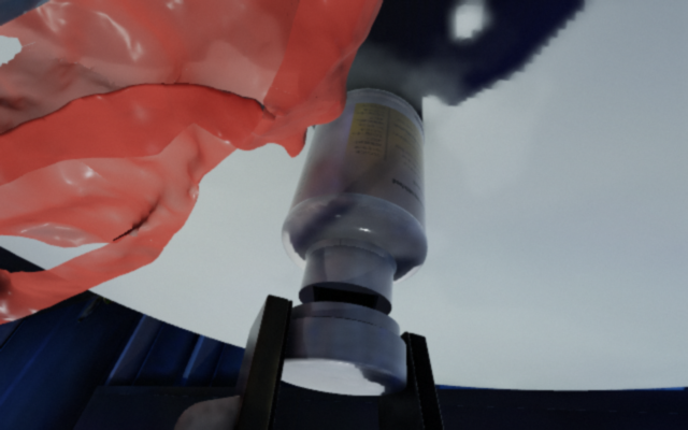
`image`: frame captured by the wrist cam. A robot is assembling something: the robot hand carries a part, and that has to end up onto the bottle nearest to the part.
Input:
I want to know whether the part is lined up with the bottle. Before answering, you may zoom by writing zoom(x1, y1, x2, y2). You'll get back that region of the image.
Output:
zoom(280, 210, 480, 410)
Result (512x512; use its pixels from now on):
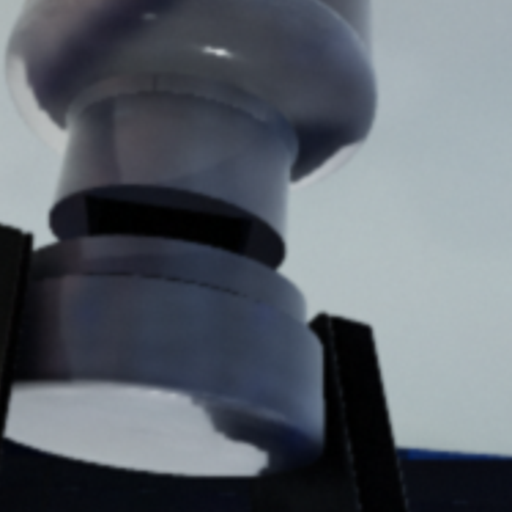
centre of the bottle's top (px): [165, 241]
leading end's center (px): [158, 298]
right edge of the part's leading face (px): [304, 317]
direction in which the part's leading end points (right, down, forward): [0.11, -0.77, 0.63]
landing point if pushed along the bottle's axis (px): [168, 233]
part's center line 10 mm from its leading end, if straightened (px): [146, 384]

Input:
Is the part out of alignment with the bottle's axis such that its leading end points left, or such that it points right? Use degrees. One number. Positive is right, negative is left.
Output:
-1.8
